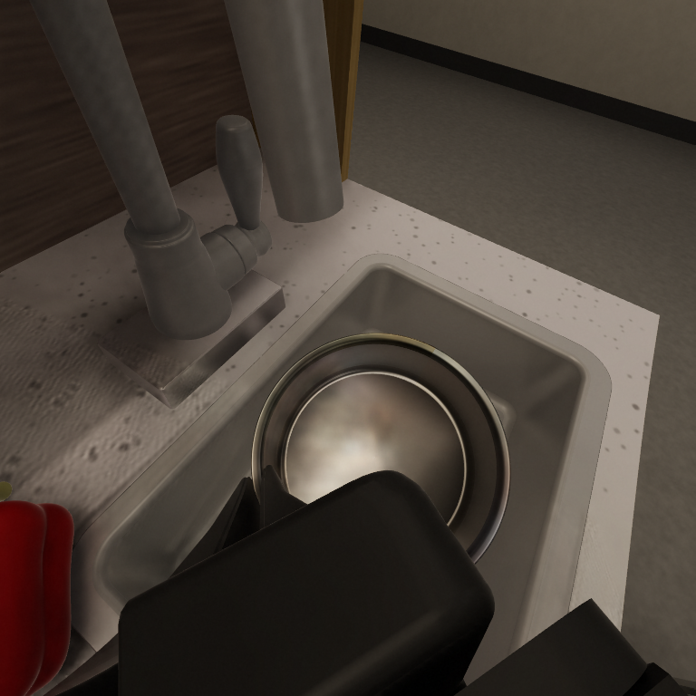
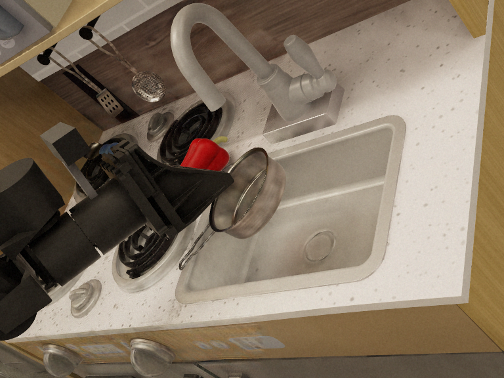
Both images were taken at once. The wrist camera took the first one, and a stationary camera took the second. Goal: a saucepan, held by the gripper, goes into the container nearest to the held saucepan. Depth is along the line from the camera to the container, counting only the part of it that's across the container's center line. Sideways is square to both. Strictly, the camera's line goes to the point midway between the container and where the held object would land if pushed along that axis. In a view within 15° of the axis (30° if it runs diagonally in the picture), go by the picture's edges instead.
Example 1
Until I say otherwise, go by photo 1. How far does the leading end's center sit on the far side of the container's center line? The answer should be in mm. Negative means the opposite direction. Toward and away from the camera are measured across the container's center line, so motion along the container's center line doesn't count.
-18.5

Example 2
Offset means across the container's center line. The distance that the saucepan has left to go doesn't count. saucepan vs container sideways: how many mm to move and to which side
5.7 mm, right

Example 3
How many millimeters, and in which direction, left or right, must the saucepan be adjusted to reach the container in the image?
5.7 mm, right

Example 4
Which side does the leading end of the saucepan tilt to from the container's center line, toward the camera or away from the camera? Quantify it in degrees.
12.7 degrees away

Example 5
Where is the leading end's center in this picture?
(374, 457)

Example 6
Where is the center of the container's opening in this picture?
(395, 442)

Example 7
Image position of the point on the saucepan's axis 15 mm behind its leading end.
(377, 452)

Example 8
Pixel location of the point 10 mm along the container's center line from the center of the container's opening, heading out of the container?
(399, 435)

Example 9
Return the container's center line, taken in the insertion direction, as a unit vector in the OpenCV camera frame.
[-0.09, 0.58, 0.81]

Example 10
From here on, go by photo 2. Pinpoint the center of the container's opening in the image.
(282, 211)

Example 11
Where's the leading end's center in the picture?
(260, 202)

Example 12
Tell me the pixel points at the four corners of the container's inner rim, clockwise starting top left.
(221, 174), (395, 121), (370, 264), (181, 292)

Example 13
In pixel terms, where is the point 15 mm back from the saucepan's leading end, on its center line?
(248, 195)

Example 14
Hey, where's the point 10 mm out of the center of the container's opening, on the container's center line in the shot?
(276, 205)

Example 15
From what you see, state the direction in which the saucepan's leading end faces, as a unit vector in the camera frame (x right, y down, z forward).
[0.78, 0.47, 0.41]

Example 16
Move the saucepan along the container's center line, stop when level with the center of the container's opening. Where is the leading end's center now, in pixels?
(270, 210)

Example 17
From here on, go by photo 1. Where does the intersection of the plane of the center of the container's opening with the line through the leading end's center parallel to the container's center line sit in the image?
(369, 468)
